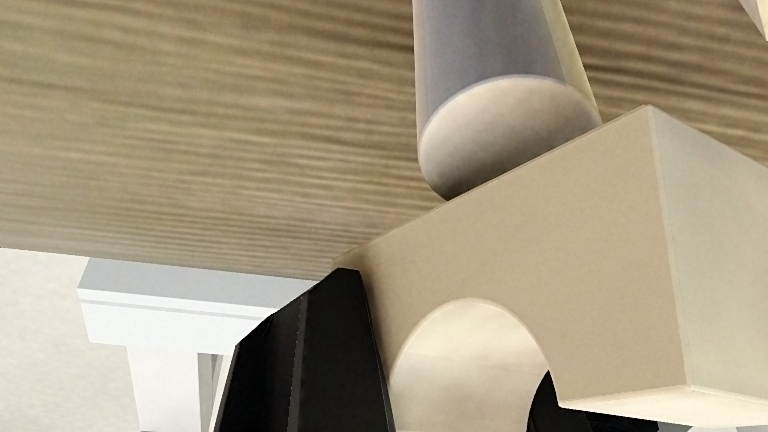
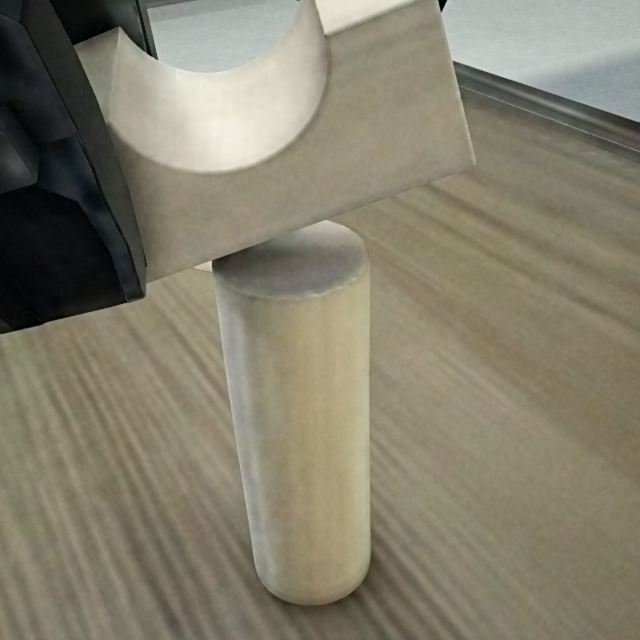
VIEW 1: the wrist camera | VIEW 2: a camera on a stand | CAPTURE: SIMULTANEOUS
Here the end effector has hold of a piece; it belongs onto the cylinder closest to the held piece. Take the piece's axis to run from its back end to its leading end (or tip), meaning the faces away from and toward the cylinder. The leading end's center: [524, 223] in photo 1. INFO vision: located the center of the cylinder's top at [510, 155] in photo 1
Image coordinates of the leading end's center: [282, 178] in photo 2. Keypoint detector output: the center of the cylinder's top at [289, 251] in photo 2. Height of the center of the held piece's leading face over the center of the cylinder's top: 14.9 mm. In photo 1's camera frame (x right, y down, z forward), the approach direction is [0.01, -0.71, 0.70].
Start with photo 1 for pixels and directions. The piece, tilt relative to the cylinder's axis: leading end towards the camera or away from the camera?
Towards
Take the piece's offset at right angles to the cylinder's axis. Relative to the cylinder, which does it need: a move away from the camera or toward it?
toward
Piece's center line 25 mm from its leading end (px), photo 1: [536, 398]
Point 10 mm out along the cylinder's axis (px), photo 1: [518, 198]
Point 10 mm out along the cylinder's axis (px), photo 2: [285, 202]
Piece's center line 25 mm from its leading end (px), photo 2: [221, 53]
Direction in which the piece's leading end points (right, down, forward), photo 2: [0.32, 0.60, 0.73]
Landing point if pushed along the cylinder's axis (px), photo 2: [288, 252]
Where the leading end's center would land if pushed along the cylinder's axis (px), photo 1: [512, 157]
